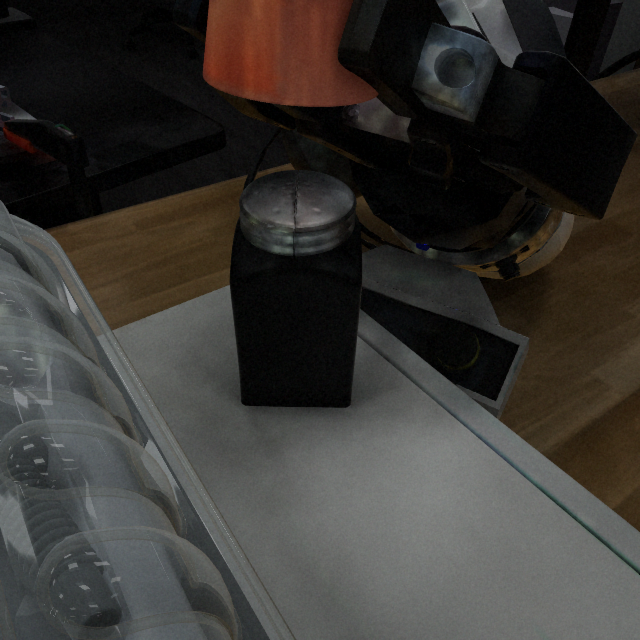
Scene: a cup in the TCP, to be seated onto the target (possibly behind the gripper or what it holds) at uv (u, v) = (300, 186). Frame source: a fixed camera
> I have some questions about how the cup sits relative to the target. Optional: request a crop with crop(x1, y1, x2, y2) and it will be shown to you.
crop(130, 0, 470, 340)
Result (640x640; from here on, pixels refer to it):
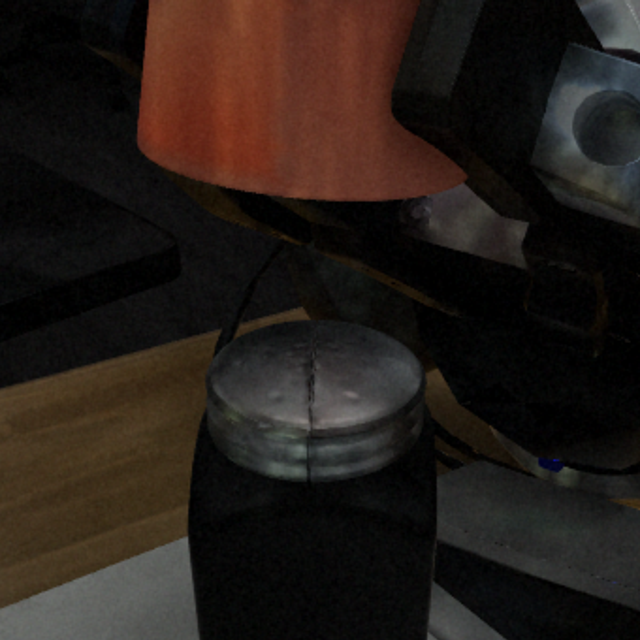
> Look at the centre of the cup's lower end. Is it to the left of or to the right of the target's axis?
left
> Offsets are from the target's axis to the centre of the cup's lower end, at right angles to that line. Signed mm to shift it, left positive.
-2.3 mm
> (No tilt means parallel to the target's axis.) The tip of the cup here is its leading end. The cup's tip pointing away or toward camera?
toward
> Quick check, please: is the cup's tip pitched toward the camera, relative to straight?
Yes
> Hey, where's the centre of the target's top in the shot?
(321, 351)
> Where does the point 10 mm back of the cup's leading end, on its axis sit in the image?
(312, 66)
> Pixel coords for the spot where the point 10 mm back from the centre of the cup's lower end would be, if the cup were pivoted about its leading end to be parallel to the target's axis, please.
(306, 67)
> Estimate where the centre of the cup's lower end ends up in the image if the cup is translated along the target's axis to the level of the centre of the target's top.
(304, 361)
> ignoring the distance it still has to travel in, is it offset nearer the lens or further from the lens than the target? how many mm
nearer the lens, 3.1 mm
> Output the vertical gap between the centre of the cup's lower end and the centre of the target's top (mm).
27.6
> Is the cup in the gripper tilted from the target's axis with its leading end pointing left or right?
left
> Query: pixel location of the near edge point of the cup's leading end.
(305, 203)
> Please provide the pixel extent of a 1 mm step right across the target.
7.2
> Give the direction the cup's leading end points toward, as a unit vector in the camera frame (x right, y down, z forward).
[-0.11, 0.82, 0.57]
